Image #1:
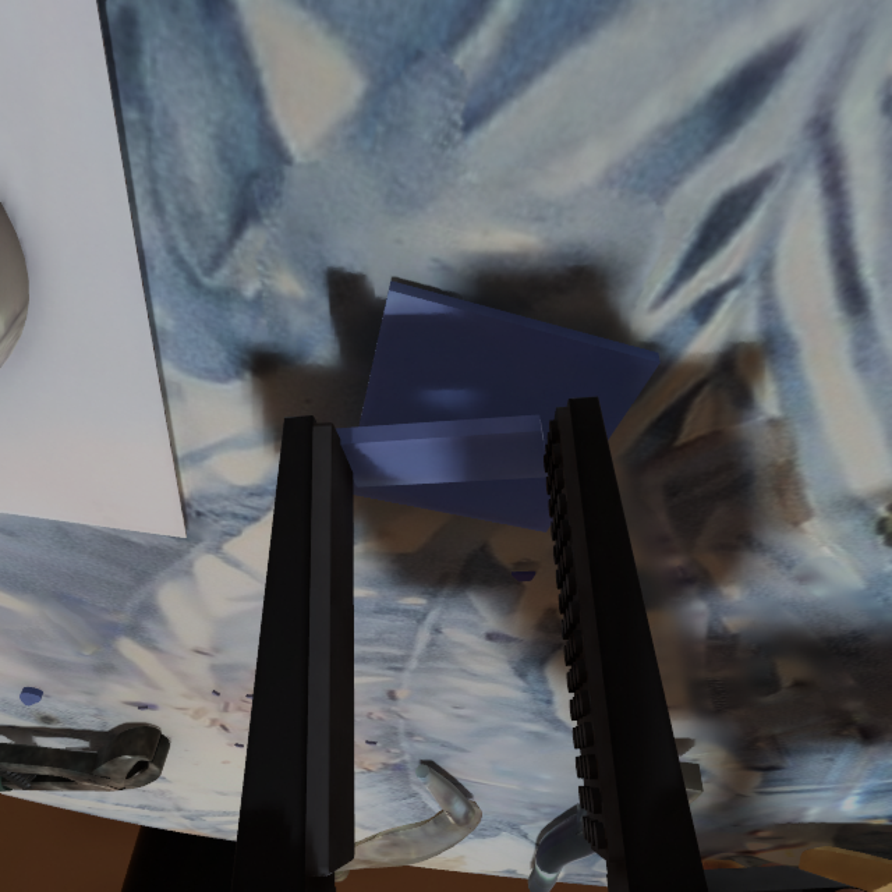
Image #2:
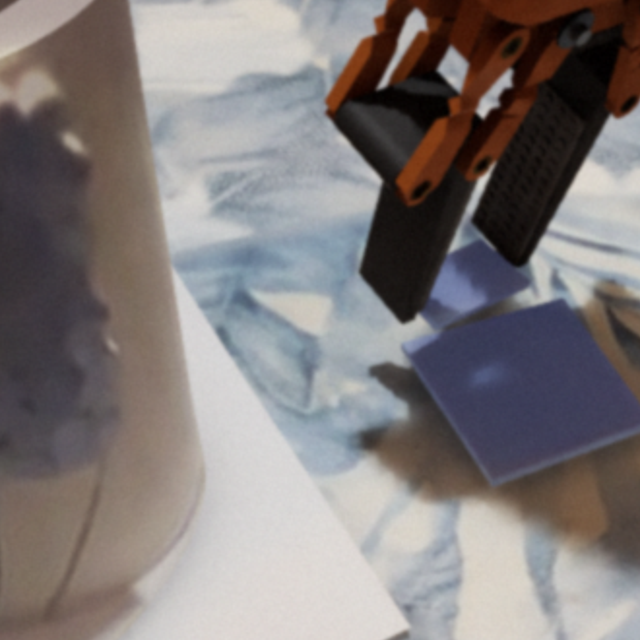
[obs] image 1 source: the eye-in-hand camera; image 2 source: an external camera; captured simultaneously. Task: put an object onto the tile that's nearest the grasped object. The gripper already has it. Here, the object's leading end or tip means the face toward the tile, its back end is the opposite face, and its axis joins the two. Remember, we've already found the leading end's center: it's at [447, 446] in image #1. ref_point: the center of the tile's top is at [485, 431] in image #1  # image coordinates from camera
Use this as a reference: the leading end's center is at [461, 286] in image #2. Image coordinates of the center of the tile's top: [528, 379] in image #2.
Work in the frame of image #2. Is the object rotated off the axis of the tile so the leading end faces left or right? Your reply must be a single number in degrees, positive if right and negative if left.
-16
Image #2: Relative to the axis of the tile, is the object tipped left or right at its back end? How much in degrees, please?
right, 16°
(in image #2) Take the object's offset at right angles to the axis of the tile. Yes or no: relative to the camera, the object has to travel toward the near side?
Yes
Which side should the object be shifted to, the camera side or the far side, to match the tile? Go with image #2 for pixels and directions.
The camera side, 13 mm.
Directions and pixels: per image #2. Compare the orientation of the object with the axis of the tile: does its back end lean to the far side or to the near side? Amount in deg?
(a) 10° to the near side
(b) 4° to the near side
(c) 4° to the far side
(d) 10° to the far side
a
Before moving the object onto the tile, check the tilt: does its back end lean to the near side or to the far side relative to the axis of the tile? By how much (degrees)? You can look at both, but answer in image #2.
near side, 10°
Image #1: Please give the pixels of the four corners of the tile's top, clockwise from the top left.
[388, 290], [664, 354], [555, 534], [341, 493]
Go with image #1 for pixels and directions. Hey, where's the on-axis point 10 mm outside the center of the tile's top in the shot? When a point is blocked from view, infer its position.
[483, 466]
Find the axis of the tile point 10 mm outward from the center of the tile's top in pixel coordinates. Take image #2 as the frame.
[528, 355]
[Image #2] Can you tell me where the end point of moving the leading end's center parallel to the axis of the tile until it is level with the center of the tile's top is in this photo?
[463, 350]
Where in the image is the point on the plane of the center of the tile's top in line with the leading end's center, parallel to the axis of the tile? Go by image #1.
[455, 352]
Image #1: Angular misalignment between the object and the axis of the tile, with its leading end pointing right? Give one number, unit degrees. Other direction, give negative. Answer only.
-6
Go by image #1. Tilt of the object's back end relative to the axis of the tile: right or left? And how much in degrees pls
right, 6°
